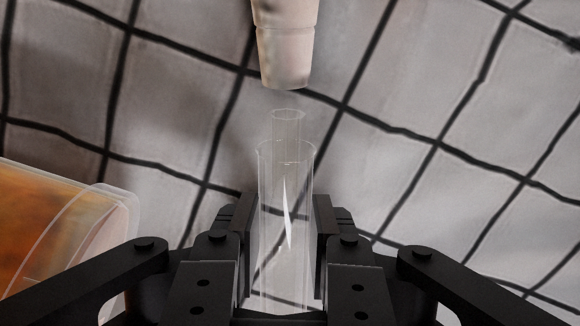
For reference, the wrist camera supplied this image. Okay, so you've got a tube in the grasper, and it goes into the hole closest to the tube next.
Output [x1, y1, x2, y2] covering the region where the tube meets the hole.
[180, 30, 400, 250]
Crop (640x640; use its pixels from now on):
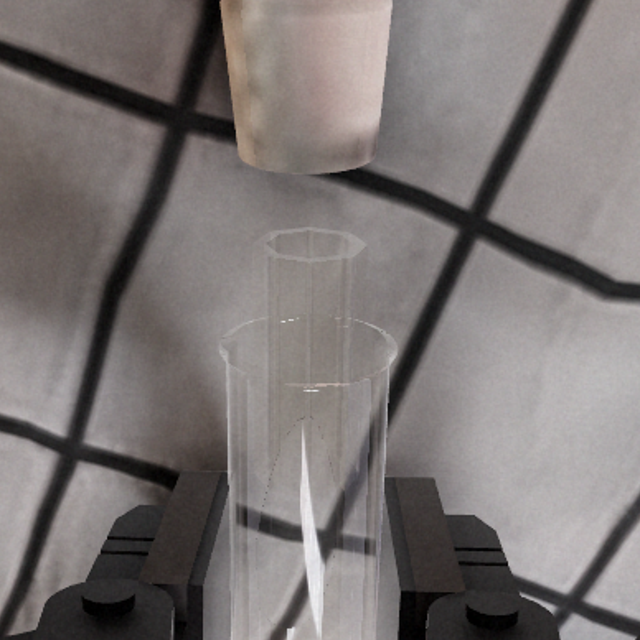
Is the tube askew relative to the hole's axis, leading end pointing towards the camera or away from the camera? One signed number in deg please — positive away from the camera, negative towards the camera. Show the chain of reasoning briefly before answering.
Leading end at [310, 244]
50 mm back along its center line: [304, 611]
If it were straight, that would be at [313, 606]
The difference has a component of 5.3 px towards the camera
At about 4.61 px/mm, that's 5.3 / 4.61 = 1.1 mm
Its back end leans asin(1.1 / 50) = 1° that way, so its leading end points away from the camera
=> +1
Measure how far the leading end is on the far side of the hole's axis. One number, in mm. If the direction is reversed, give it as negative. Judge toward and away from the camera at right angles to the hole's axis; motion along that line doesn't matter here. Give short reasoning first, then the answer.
Leading end at [310, 244], hole at [307, 156]
Gap along the axis ≈ 10.5 mm
Pushed straight in, it lands at [309, 152]
Its miss has a component of 3.8 px away from the camera
Scale that way ≈ 2.43 px/mm
Offset = 3.8 / 2.43 = 1.6 mm
=> +1.6
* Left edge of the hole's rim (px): [245, 156]
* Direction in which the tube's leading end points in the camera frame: [0.02, -0.91, -0.42]
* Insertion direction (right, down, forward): [0.00, -0.90, -0.44]
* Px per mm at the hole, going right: 9.3
